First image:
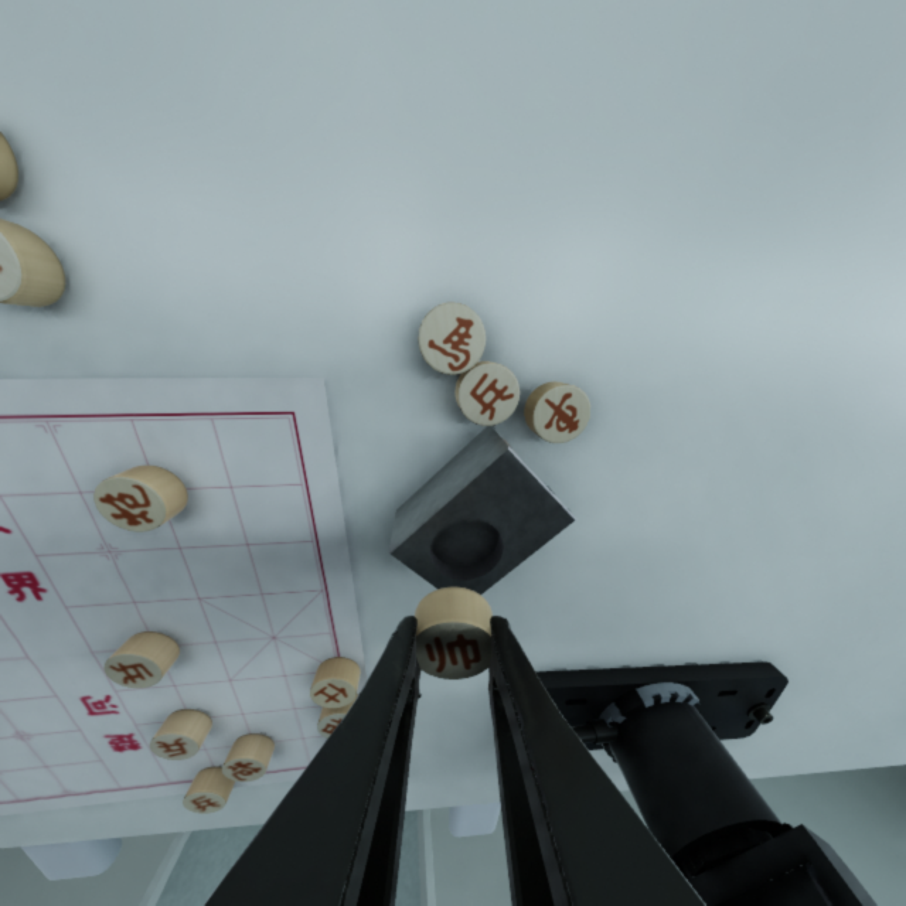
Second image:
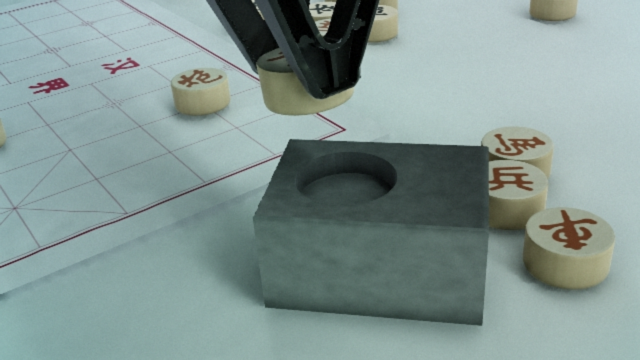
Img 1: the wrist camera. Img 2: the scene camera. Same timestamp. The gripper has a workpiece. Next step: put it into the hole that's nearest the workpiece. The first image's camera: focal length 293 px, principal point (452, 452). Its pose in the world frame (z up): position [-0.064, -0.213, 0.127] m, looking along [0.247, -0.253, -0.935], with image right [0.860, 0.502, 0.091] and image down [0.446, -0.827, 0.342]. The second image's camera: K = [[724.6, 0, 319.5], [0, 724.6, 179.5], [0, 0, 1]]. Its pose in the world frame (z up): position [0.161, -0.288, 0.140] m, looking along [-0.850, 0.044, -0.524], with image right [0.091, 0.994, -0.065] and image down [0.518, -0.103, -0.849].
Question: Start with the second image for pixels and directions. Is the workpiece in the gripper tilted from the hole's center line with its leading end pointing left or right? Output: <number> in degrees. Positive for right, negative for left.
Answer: +5
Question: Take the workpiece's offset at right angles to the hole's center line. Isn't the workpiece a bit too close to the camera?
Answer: No
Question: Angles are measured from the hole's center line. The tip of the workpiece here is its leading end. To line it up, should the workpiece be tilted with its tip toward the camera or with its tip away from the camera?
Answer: Tilt it 3° with its tip away from the camera.
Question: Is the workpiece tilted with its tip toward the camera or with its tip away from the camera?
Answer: It's tilted 3° with its tip toward the camera.
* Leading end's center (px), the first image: (453, 614)
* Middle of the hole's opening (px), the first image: (467, 550)
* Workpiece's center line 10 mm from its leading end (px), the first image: (453, 644)
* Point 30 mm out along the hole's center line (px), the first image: (480, 616)
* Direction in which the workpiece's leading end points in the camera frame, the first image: [0.00, -0.38, 0.92]
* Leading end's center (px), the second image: (309, 98)
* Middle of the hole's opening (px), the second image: (345, 177)
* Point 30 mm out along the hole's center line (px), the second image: (340, 80)
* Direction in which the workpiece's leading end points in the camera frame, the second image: [0.15, 0.87, 0.48]
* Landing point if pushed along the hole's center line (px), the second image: (315, 173)
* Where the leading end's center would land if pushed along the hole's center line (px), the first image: (447, 562)
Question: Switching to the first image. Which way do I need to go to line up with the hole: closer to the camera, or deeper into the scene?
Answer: Closer to the camera.
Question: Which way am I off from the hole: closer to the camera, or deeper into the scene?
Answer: Deeper into the scene.
